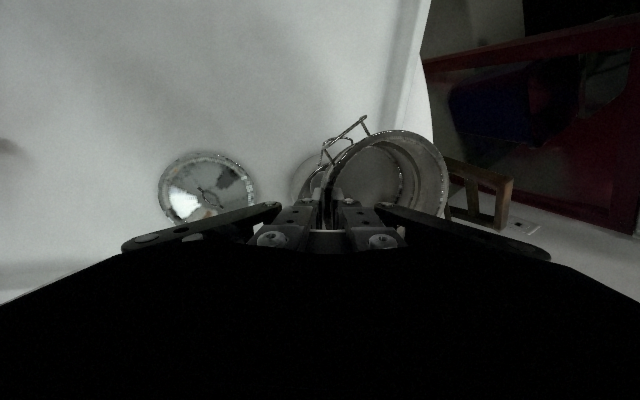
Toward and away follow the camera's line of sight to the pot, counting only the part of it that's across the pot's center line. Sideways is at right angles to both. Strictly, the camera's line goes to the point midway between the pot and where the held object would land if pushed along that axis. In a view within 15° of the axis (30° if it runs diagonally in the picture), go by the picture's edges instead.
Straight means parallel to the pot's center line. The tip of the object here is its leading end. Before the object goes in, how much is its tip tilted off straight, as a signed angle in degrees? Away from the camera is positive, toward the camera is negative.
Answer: +5°
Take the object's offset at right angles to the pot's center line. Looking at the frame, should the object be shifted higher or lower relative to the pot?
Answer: Lower
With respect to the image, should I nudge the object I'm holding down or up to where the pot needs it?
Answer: down
